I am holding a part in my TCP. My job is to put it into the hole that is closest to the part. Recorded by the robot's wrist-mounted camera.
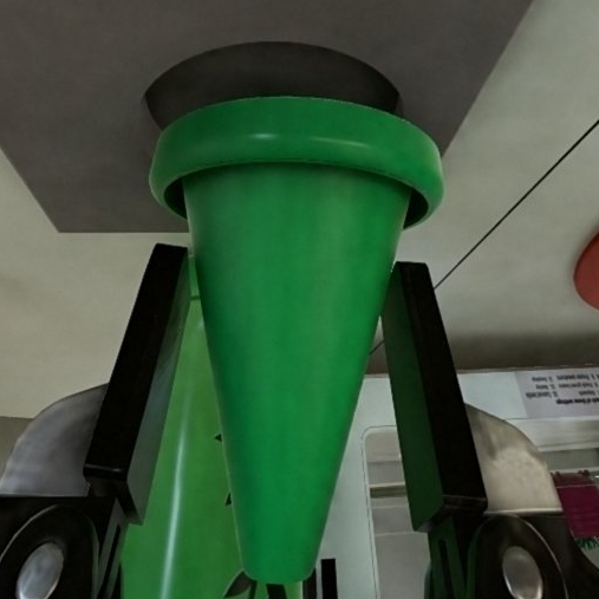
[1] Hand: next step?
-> Swing the part's tail end 4° right and 10° to the near side, pivoting on its leading end. Move the part 6.2 mm left. Then slide it straight in.
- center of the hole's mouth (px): (274, 137)
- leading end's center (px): (298, 163)
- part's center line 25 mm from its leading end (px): (292, 273)
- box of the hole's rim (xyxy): [135, 41, 406, 200]
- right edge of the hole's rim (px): (404, 134)
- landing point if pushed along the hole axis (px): (297, 136)
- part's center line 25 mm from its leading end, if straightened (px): (301, 267)
